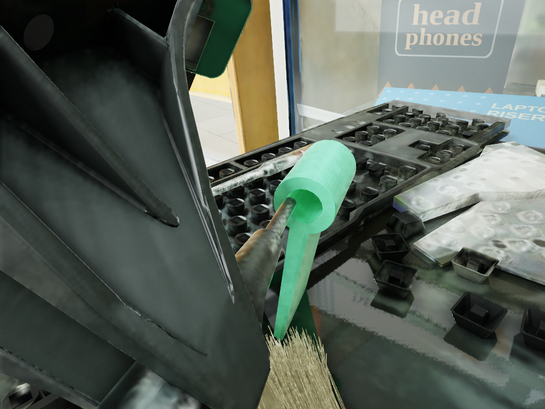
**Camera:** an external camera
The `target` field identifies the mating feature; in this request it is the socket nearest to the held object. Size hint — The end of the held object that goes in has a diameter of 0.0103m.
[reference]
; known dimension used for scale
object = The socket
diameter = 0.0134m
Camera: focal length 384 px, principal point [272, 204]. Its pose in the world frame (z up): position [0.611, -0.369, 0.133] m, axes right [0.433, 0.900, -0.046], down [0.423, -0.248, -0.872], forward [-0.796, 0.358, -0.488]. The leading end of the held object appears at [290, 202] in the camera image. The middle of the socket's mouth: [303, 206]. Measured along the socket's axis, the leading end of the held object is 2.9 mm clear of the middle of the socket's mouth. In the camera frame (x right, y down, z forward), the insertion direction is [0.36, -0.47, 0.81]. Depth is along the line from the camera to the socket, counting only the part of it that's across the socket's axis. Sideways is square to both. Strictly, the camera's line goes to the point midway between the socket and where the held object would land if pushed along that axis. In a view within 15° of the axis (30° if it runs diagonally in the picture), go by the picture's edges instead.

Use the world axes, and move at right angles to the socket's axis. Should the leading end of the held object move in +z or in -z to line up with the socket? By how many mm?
-z, 2.4 mm

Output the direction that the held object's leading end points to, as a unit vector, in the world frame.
[-0.72, 0.70, 0.02]

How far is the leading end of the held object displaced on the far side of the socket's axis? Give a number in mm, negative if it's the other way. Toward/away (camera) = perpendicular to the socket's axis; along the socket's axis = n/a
-0.3

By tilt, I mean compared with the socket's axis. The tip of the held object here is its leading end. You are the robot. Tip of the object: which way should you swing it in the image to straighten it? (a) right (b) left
a

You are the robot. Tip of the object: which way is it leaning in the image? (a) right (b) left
b

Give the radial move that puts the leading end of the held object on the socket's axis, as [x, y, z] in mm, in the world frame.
[2.8, 2.6, -2.4]

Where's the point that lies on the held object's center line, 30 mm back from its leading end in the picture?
[259, 256]

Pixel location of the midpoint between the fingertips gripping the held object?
[243, 376]

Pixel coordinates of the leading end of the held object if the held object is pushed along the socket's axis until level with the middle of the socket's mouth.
[292, 198]

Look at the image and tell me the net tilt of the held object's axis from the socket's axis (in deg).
3°
